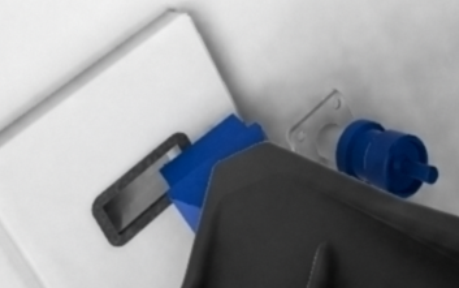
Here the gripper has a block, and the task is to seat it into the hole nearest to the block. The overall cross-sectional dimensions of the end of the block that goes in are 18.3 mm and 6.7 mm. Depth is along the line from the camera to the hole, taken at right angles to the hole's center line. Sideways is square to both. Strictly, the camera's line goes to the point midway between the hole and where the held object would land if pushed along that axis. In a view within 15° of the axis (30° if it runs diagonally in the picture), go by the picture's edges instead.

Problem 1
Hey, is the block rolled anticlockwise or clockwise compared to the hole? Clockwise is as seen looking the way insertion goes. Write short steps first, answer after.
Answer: Across its leading end, its midline runs from [166, 182] to [240, 125]
Matched to the hole, that would run from [164, 179] to [242, 128]
So it's rolled about 5° anticlockwise
So: anticlockwise

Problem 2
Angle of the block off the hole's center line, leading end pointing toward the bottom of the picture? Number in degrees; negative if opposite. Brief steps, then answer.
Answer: Leading end at [204, 153]
10 mm back along its center line: [224, 175]
If it were straight, that would be at [232, 165]
The difference has a component of 12.5 px toward the bottom of the picture
At about 5.5 px/mm, that's 12.5 / 5.5 = 2.3 mm
Its rear end leans asin(2.3 / 10) = 13° that way, so its leading end points toward the top of the picture
So: -13

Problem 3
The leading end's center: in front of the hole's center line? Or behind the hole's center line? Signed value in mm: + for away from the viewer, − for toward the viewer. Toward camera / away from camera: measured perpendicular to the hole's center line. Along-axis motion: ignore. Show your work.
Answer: Leading end at [204, 153], hole at [149, 188]
Gap along the axis ≈ 2.9 mm
Pushed straight in, it lands at [196, 150]
Its miss has a component of 25.7 px away from the viewer
Scale that way ≈ 4.21 px/mm
Offset = 25.7 / 4.21 = 6.1 mm
So: 6.1

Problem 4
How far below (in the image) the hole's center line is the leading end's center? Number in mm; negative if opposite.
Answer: -10.5

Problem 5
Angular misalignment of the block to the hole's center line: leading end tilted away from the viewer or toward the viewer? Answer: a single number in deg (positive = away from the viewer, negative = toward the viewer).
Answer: 3

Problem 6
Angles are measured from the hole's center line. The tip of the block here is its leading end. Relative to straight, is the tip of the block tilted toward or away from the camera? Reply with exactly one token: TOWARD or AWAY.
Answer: AWAY

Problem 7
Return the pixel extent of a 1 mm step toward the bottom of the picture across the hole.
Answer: 5.4

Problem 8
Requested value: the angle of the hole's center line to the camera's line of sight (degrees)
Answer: 33°

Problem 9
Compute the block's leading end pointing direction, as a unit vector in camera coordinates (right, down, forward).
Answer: [-0.40, -0.19, 0.90]

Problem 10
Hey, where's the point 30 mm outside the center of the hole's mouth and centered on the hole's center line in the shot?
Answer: [236, 237]

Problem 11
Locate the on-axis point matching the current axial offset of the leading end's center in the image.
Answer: [157, 192]
